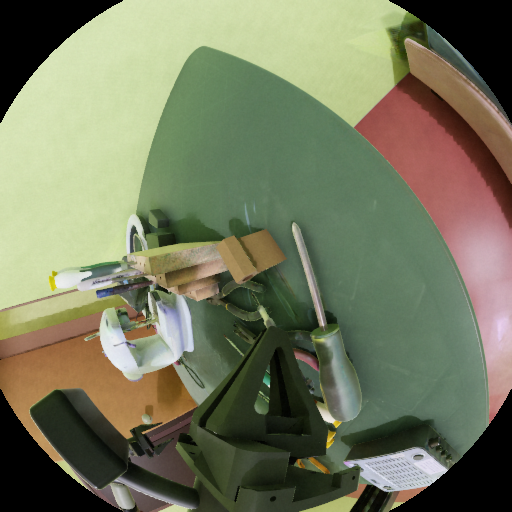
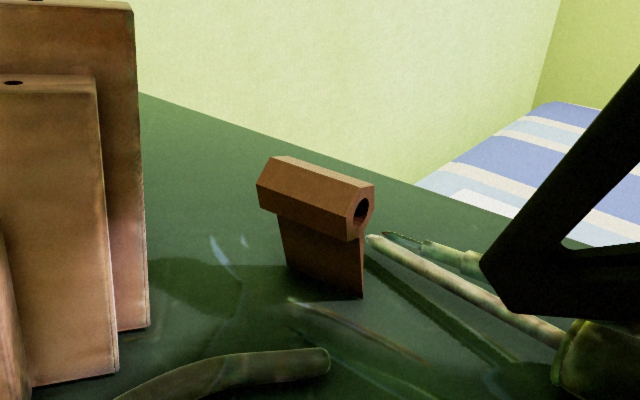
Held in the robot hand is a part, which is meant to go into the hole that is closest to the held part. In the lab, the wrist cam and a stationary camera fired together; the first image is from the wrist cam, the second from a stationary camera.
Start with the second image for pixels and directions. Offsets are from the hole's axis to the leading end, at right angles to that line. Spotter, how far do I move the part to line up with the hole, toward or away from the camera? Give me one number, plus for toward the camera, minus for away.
-4.3 mm
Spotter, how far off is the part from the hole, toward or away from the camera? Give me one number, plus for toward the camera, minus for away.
+4.3 mm
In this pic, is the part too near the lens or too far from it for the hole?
Too near
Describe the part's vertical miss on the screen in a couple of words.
Too far down
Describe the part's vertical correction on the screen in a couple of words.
Move it up
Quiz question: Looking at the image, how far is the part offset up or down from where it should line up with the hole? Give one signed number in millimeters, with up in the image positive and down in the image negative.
-3.0 mm
